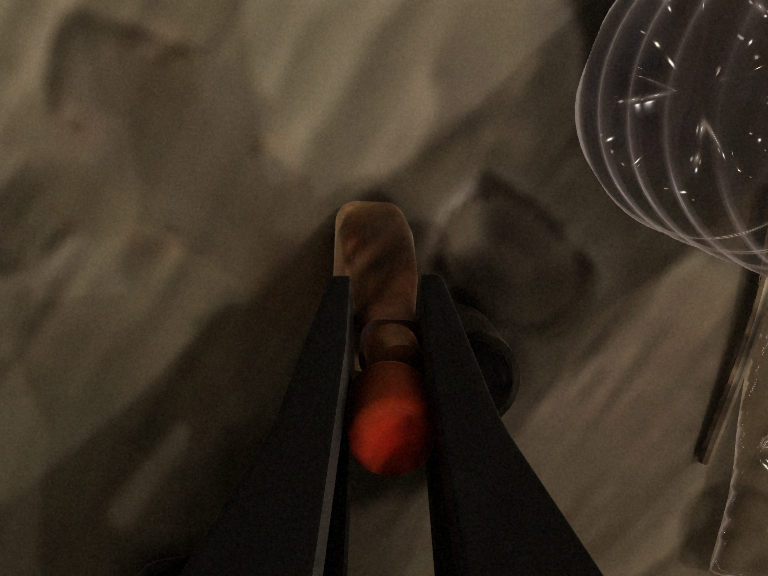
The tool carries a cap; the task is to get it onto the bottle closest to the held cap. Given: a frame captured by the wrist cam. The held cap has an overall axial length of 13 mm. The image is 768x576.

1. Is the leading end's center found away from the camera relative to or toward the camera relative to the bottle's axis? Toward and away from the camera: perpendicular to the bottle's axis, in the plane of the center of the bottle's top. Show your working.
Leading end at (388, 396), bottle at (398, 372)
Gap along the axis ≈ 3.0 mm
Pushed straight on, it lands at (386, 387)
Its miss has a component of 10.9 px away from the camera
Scale that way ≈ 5.79 px/mm
Offset = 10.9 / 5.79 = 1.9 mm
Answer: Away

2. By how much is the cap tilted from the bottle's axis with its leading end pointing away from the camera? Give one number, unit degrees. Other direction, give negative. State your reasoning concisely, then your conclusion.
Leading end at (388, 396)
10 mm back along its center line: (391, 428)
If it were straight, that would be at (397, 428)
The difference has a component of 2.1 px toward the camera
At about 6.37 px/mm, that's 2.1 / 6.37 = 0.3 mm
Its rear end leans asin(0.3 / 10) = 2° that way, so its leading end points away from the camera
Answer: 2

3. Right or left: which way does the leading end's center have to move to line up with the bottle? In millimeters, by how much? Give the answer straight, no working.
Right, 2.5 mm

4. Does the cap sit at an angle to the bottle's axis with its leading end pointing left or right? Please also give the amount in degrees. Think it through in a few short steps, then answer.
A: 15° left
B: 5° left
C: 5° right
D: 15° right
Leading end at (388, 396)
10 mm back along its center line: (391, 428)
If it were straight, that would be at (397, 428)
The difference has a component of 6.4 px left
At about 7.23 px/mm, that's 6.4 / 7.23 = 0.9 mm
Its rear end leans asin(0.9 / 10) = 5° that way, so its leading end points right
Answer: C

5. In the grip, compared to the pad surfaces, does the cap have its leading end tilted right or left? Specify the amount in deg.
Left, 1°
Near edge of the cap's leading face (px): (377, 359)
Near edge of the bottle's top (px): (390, 345)
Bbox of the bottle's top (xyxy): [368, 344, 427, 399]
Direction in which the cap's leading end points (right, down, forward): [-0.02, -0.30, 0.95]
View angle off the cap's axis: 26°
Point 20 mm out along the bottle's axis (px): (420, 437)
